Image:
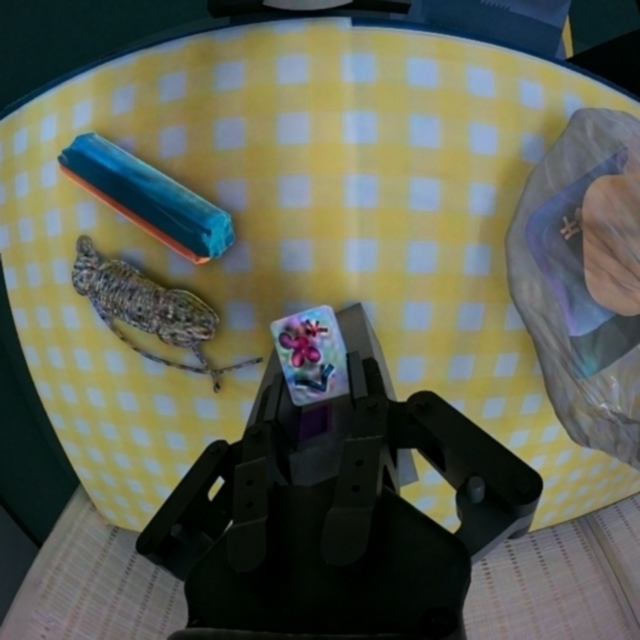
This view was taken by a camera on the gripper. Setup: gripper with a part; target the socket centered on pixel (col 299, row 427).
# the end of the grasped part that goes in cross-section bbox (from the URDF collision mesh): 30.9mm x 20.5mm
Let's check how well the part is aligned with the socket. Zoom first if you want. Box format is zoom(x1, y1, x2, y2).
zoom(210, 230, 430, 450)
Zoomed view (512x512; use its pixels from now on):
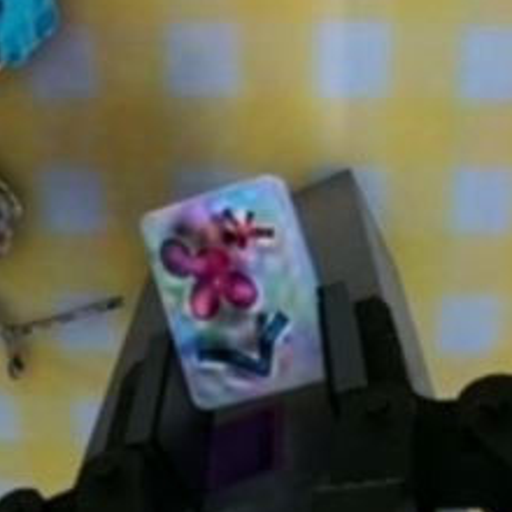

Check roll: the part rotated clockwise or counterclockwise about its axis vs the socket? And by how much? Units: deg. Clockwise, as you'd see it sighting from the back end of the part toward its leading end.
Counterclockwise, 3°

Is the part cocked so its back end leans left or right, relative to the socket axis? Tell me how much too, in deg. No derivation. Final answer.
Right, 15°

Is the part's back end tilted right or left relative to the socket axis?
Right

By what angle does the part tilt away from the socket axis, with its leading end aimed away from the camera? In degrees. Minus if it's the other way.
-18

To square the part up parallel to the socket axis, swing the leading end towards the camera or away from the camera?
Away

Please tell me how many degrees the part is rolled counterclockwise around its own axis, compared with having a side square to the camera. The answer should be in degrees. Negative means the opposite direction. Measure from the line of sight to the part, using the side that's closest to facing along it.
-9

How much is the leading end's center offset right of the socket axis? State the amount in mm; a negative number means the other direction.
+20
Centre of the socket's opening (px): x=208, y=458
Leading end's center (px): x=272, y=385
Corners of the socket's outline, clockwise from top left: x=154, y=450, x=274, y=406, x=272, y=467, x=141, y=510
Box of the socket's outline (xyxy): [141, 406, 274, 510]
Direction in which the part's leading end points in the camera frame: [0.28, 0.96, -0.03]
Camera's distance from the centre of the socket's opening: 17.3 cm
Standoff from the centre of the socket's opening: 9 mm
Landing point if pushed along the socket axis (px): x=290, y=416
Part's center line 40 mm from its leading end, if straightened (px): x=182, y=229
